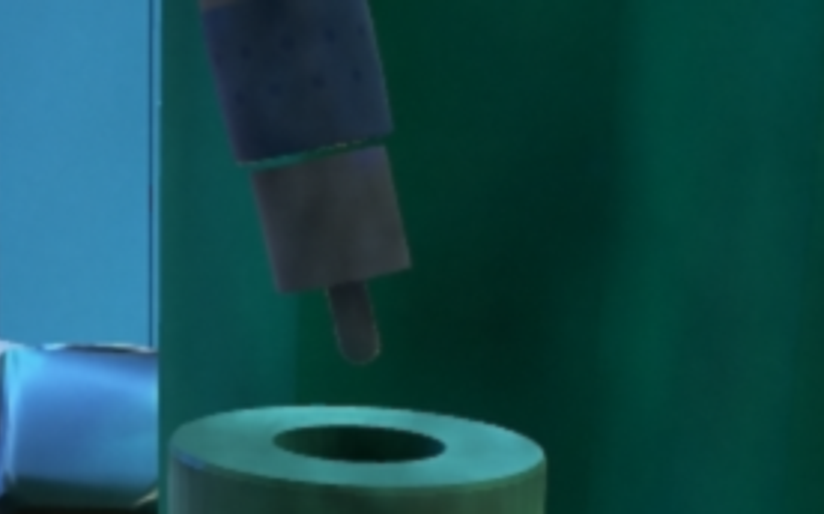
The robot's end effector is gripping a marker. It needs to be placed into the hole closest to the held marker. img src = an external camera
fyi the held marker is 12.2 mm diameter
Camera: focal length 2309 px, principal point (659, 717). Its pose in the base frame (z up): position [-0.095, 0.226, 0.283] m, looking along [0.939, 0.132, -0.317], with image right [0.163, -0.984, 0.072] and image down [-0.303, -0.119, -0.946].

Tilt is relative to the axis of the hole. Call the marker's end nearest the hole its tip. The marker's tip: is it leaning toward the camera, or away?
toward

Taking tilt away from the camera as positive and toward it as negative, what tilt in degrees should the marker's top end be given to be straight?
-5.4°
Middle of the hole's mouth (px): (359, 443)
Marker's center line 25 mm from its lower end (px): (287, 27)

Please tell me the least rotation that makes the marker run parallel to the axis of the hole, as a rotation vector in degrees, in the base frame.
[15, -1, 0]
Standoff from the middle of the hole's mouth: 7 mm
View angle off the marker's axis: 85.3 degrees
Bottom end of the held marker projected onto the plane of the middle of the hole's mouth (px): (361, 447)
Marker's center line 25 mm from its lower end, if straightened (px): (374, 21)

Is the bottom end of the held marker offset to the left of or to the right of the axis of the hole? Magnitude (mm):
0 mm

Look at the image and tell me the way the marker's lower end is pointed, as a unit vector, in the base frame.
[-0.02, -0.27, -0.96]
